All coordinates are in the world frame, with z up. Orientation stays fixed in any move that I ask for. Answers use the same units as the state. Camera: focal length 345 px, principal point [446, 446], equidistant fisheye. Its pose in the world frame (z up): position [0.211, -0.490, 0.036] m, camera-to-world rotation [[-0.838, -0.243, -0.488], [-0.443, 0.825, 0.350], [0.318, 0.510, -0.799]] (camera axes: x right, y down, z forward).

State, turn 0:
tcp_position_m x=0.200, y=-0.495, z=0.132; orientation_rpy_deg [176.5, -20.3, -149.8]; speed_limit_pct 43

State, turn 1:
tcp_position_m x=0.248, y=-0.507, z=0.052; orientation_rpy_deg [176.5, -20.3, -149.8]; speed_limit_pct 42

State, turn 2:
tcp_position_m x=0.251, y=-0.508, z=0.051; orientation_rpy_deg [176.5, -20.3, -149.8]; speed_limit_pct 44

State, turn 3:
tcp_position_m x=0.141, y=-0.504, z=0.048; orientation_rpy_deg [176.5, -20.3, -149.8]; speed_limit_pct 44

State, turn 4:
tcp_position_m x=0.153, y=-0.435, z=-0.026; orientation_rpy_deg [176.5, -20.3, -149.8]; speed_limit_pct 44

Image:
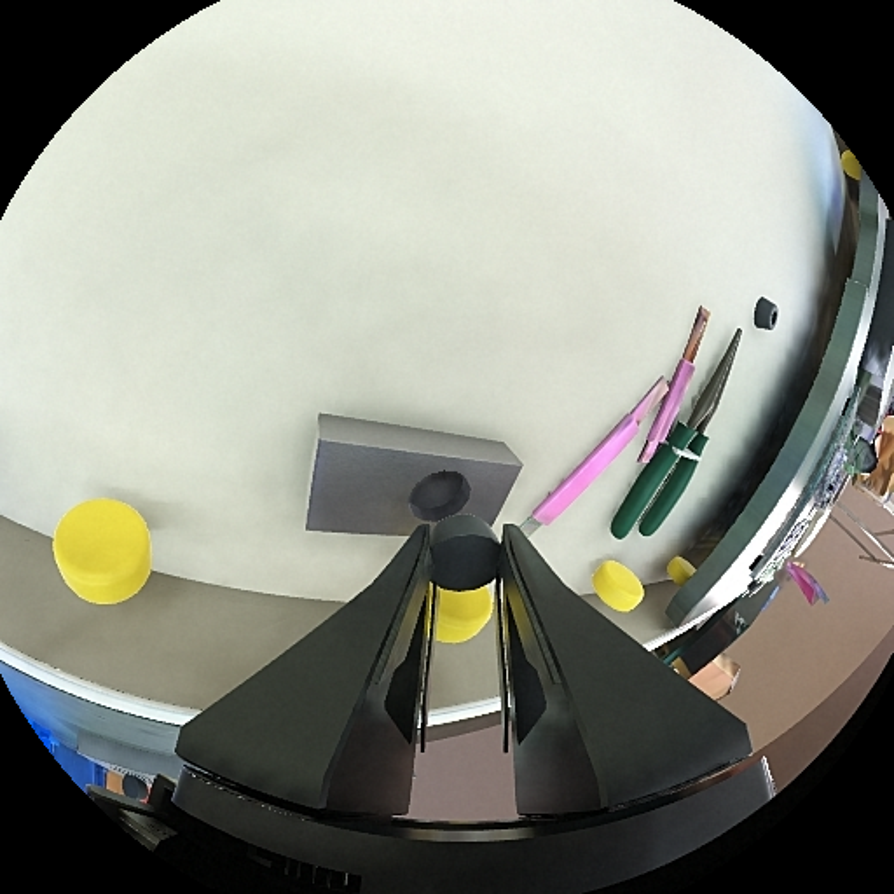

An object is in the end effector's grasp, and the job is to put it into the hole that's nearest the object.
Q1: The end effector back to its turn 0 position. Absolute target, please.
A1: x=0.200, y=-0.495, z=0.132
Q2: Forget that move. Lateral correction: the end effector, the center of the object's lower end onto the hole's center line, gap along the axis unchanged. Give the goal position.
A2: x=0.153, y=-0.435, z=-0.026
